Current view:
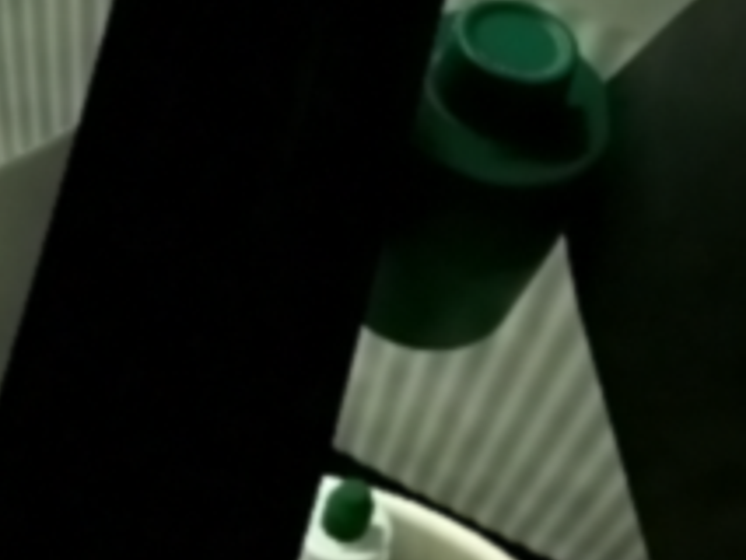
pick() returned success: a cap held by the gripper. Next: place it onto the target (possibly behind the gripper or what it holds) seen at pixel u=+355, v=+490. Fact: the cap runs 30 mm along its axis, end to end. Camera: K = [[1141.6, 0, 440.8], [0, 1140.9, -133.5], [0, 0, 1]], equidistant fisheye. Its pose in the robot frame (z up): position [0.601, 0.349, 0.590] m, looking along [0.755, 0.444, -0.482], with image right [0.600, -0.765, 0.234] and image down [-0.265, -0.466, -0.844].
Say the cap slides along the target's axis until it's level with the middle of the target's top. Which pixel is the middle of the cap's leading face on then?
[360, 442]
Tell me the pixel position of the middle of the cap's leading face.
[422, 275]
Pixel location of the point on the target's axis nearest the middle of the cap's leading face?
[419, 329]
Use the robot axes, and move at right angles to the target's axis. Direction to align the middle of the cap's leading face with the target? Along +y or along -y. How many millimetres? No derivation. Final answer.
3.7 mm -y
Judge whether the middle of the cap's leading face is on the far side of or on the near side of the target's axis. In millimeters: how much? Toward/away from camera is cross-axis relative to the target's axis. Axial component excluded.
6.0 mm to the far side
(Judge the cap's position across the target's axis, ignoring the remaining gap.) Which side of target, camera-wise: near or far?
Far.
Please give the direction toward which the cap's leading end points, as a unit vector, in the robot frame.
[0.04, 0.03, -1.00]
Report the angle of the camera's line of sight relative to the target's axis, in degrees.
30
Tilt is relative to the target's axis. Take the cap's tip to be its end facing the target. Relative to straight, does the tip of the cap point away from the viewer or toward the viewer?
away
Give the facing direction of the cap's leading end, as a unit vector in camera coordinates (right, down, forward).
[-0.23, 0.82, 0.53]
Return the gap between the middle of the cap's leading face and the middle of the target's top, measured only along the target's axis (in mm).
30.1
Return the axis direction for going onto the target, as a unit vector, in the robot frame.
[0.00, 0.00, -1.00]
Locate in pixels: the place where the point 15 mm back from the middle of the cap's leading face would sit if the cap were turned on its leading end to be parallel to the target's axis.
[464, 161]
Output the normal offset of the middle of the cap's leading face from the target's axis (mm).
6.2
